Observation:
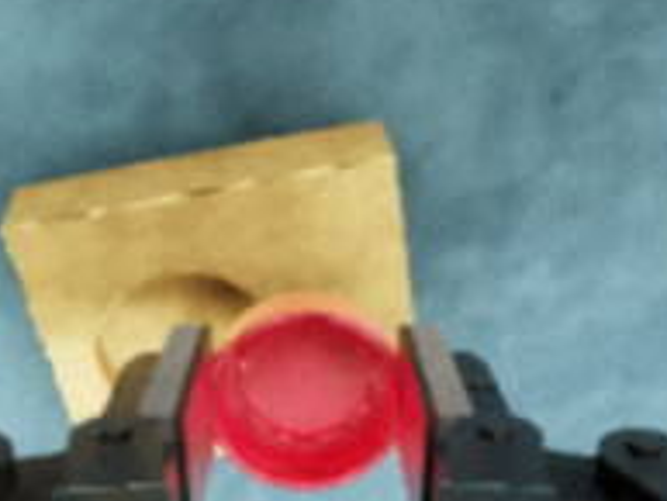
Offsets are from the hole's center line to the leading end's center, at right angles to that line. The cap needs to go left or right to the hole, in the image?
Left
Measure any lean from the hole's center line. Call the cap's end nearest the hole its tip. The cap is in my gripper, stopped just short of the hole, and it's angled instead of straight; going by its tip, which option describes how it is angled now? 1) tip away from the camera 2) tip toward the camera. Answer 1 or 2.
1
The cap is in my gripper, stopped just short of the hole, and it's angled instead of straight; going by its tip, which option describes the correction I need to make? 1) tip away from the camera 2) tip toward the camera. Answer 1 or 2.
2
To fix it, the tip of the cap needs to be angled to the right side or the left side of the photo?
It needs to be angled to the left side.
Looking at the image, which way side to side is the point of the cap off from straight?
Right
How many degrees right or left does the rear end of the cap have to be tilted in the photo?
5° right.
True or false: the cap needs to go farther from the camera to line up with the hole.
True
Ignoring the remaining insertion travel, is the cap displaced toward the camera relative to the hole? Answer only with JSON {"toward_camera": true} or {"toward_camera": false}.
{"toward_camera": true}
